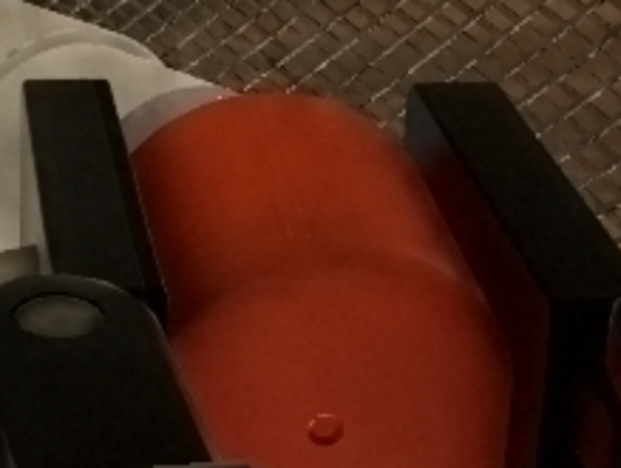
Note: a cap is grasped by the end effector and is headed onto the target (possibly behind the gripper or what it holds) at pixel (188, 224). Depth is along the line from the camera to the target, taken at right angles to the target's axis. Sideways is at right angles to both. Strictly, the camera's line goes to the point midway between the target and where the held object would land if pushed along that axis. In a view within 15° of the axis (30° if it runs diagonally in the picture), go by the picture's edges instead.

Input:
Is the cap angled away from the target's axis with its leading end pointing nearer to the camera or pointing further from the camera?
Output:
further
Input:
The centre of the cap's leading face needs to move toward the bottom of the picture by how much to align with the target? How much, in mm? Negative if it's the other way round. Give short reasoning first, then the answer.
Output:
Leading end at (262, 250), target at (188, 224)
Gap along the axis ≈ 10.6 mm
Pushed straight on, it lands at (187, 217)
Its miss has a component of 6.5 px toward the top of the picture
Scale that way ≈ 12.28 px/mm
Offset = 6.5 / 12.28 = 0.5 mm
So: +0.5
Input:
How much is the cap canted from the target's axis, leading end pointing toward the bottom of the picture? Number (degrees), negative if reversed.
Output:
-21
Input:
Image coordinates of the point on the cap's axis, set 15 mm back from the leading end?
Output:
(296, 348)
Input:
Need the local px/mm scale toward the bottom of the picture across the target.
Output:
12.3
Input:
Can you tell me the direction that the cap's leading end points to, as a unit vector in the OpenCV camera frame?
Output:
[0.00, -0.32, 0.95]
